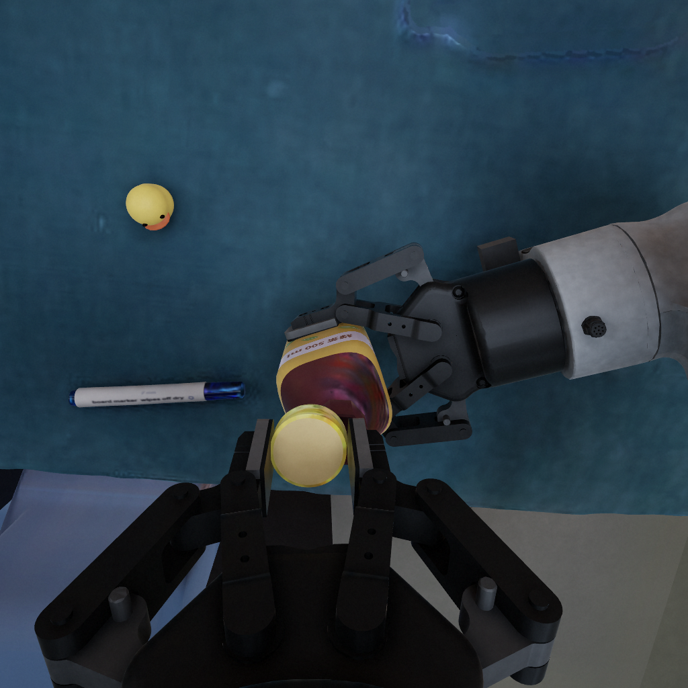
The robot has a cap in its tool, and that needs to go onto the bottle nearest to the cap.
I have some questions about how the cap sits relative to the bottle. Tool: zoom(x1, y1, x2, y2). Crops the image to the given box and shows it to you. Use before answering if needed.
zoom(220, 360, 410, 550)
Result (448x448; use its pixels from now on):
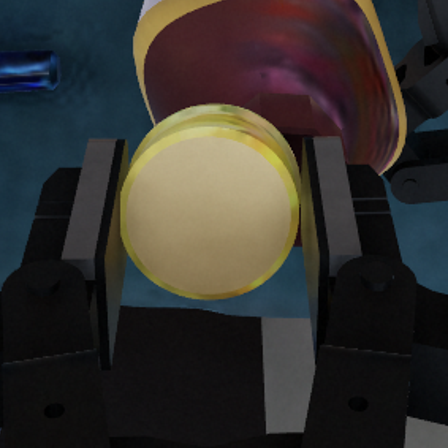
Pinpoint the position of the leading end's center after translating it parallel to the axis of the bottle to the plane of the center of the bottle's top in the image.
(214, 168)
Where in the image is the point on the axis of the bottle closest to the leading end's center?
(285, 207)
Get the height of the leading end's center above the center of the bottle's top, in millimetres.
9
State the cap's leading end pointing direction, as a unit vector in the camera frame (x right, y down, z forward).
[-0.05, -0.02, 1.00]
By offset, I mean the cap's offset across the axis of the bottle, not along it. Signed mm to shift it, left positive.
-14 mm
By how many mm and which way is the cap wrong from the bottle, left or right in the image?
14 mm left
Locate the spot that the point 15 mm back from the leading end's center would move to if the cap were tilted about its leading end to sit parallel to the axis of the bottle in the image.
(212, 223)
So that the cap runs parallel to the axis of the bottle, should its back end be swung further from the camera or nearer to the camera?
Further
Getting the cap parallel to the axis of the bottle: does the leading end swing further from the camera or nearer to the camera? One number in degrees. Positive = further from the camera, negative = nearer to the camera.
-12.3
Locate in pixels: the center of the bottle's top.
(283, 187)
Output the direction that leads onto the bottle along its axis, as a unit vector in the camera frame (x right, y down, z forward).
[-0.05, -0.23, 0.97]
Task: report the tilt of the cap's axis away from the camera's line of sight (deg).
12.2
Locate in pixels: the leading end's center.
(214, 187)
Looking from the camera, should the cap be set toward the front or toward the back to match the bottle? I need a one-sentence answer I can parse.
It should be set toward the back.
